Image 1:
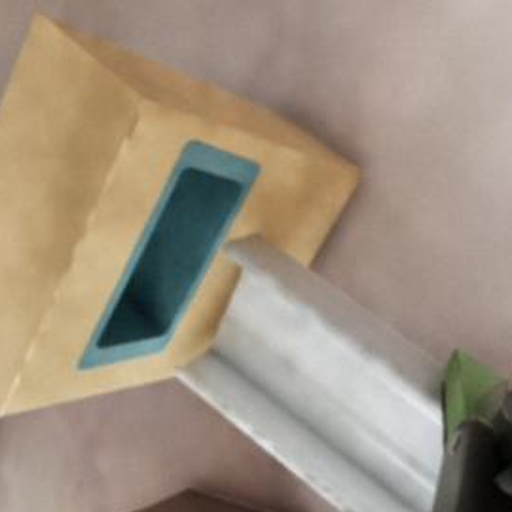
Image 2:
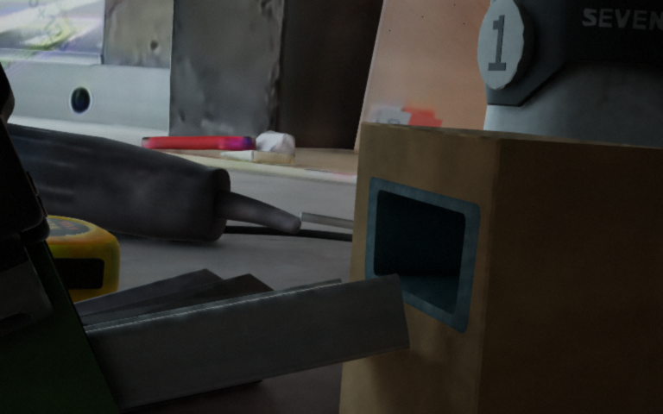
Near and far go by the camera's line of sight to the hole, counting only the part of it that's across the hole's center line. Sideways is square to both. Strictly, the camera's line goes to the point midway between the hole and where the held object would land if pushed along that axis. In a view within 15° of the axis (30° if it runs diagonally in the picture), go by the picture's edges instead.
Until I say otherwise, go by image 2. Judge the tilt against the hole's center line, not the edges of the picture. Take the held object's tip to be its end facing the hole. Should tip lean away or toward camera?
away

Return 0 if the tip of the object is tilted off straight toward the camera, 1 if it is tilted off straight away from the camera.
0

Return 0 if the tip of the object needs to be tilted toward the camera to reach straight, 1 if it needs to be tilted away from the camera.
1

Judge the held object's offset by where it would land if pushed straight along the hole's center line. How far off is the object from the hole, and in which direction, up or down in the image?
15 mm down

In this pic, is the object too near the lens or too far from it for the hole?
Too far

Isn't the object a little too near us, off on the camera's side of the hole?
No

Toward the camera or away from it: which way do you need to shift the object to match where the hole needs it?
Toward

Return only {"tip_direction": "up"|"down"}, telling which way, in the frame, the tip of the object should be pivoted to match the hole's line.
{"tip_direction": "down"}
